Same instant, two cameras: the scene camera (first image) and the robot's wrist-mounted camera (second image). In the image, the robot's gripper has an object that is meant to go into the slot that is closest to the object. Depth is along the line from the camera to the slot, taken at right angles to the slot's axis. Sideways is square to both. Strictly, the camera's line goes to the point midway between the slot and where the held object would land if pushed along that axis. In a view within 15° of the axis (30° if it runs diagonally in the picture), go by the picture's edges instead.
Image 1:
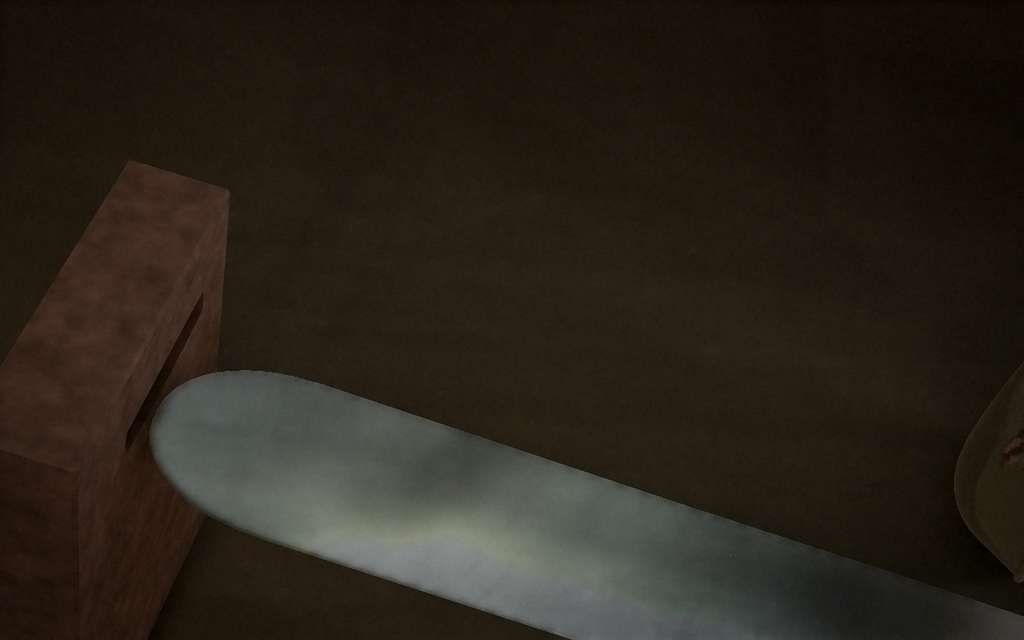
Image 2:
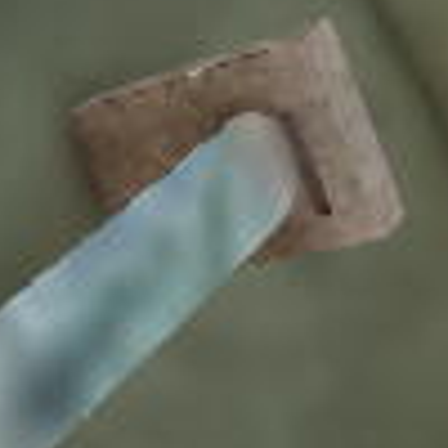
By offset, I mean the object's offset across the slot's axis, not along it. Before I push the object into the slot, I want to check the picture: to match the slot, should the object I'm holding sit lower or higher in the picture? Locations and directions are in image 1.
higher

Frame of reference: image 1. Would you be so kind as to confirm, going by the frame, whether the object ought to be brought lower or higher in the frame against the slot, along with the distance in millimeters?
Higher, 6.2 mm

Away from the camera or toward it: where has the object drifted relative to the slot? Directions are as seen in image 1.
Toward it

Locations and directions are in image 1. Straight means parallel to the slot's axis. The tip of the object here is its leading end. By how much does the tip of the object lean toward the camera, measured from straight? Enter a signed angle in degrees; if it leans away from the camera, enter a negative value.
5.8°
